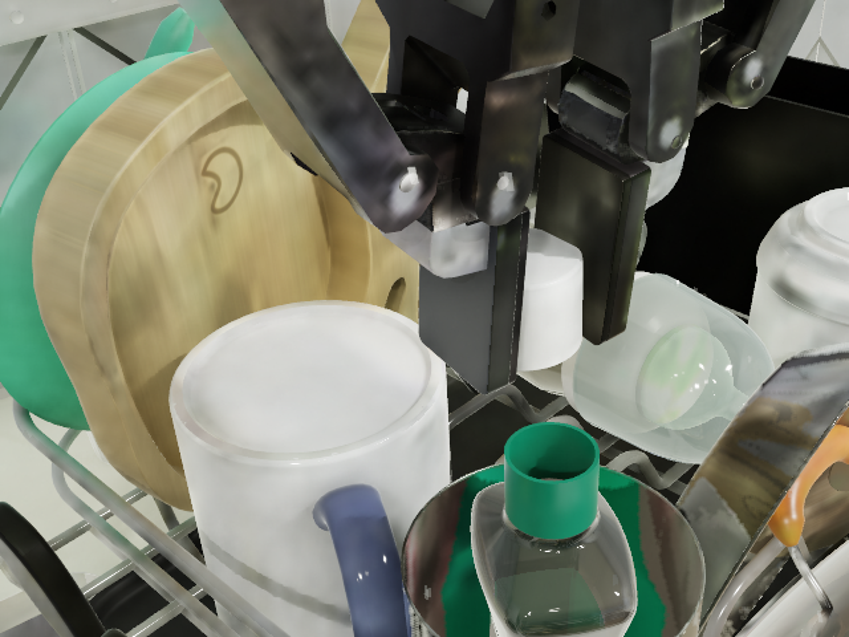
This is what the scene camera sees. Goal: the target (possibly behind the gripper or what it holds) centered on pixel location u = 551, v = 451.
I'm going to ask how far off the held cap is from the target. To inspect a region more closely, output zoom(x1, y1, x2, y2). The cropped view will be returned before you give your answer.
zoom(390, 280, 690, 580)
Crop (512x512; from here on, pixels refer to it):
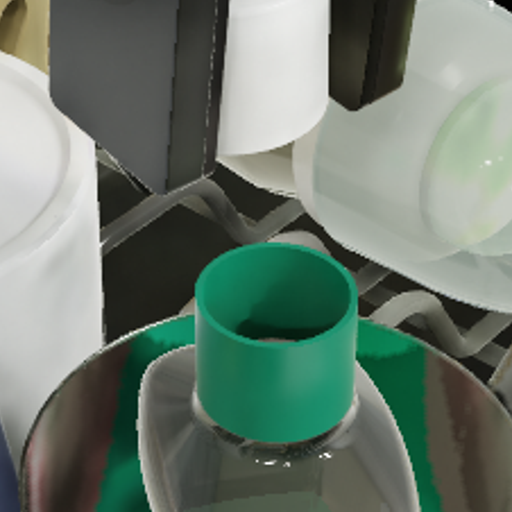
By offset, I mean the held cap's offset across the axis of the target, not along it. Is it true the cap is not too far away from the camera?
Yes
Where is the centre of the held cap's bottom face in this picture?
(224, 97)
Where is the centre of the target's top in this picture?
(276, 292)
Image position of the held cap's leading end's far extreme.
(226, 43)
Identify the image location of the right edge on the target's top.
(359, 294)
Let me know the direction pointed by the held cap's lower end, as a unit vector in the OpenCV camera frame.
[0.06, 0.84, 0.53]
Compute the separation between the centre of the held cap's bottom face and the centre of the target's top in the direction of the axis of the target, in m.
0.0316 m
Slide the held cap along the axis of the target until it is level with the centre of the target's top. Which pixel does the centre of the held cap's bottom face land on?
(223, 311)
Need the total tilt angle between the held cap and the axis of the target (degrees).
1°
